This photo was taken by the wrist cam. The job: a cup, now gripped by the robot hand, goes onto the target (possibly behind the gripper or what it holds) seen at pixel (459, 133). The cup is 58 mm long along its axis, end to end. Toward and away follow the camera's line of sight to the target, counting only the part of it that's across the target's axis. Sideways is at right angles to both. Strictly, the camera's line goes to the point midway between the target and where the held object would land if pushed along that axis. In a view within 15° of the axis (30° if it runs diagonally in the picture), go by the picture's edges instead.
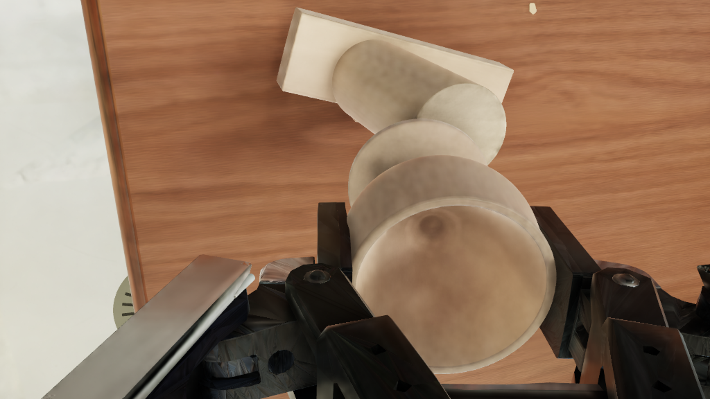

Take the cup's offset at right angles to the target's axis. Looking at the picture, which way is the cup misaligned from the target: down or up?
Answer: Down
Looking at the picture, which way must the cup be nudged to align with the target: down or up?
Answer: Up
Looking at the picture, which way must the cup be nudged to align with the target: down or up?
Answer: Up
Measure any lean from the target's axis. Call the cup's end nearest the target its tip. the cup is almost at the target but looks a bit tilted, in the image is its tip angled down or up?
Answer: its tip is angled up.
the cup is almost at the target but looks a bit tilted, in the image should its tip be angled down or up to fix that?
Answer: its tip should be angled down.
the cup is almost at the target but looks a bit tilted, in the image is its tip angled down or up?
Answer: its tip is angled up.
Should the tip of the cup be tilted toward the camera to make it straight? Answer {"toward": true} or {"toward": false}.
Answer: {"toward": true}
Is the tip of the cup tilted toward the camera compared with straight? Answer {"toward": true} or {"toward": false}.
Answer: {"toward": false}
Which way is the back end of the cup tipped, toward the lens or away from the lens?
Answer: Toward the lens
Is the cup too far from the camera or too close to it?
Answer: Too close to the camera, by 3.0 mm.
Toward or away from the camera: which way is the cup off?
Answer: Toward the camera
